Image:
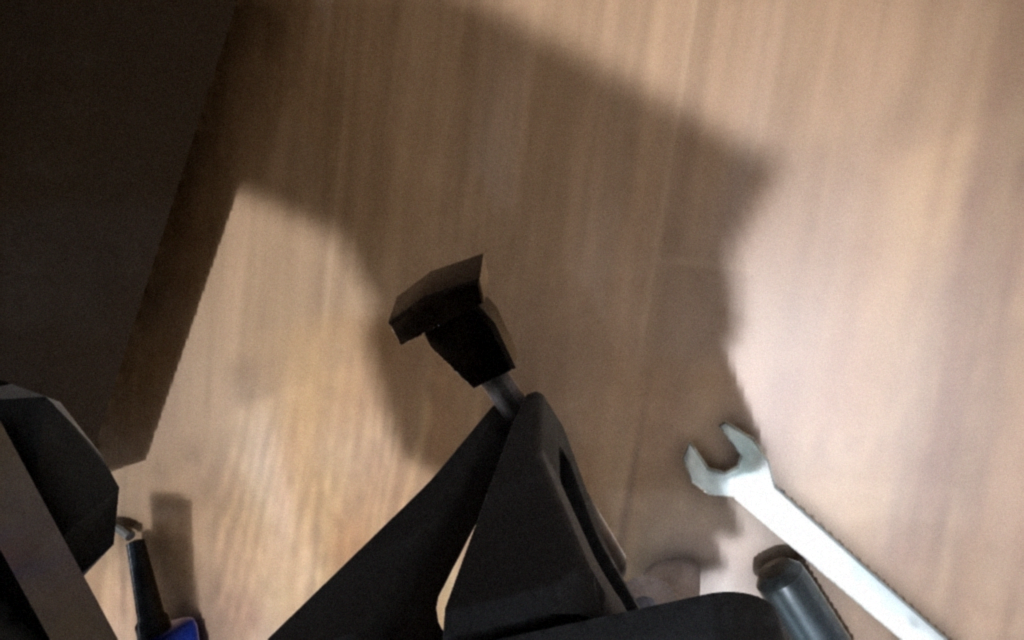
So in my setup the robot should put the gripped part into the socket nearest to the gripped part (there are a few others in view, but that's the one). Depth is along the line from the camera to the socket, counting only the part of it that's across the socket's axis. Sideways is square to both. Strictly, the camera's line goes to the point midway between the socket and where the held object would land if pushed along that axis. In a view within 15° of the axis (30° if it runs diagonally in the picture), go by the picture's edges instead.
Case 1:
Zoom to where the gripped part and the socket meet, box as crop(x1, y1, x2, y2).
crop(570, 530, 680, 640)
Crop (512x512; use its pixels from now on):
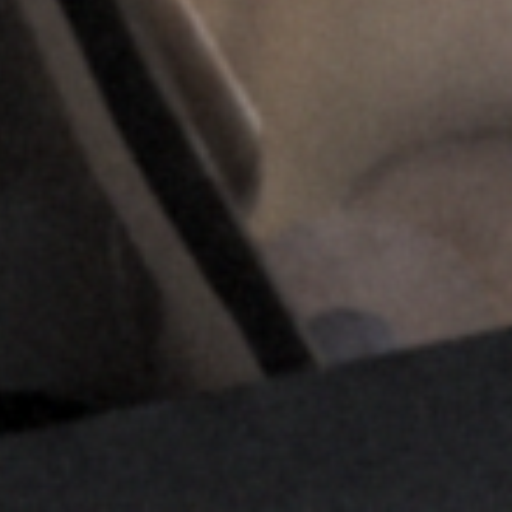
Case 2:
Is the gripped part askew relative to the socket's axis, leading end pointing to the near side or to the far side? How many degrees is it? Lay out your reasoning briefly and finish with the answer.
Leading end at (241, 197)
10 mm back along its center line: (179, 105)
If it were straight, that would be at (178, 110)
The difference has a component of 3.2 px to the far side
At about 14.23 px/mm, that's 3.2 / 14.23 = 0.2 mm
Its tail end leans asin(0.2 / 10) = 1° that way, so its leading end points to the near side
So: 1° to the near side
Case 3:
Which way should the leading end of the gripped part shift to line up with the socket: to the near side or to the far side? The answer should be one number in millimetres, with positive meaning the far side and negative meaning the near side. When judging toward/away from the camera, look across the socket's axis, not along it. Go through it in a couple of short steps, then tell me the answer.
Leading end at (241, 197), socket at (337, 375)
Gap along the axis ≈ 16.8 mm
Pushed straight in, it lands at (340, 332)
Its miss has a component of 32.2 px to the far side
Scale that way ≈ 14.55 px/mm
Offset = 32.2 / 14.55 = 2.2 mm
So: -2.2
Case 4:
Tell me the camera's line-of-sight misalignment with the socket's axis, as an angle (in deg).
33
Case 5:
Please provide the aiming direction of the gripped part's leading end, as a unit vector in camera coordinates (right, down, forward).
[0.45, 0.74, 0.50]
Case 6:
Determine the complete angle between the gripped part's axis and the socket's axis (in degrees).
2
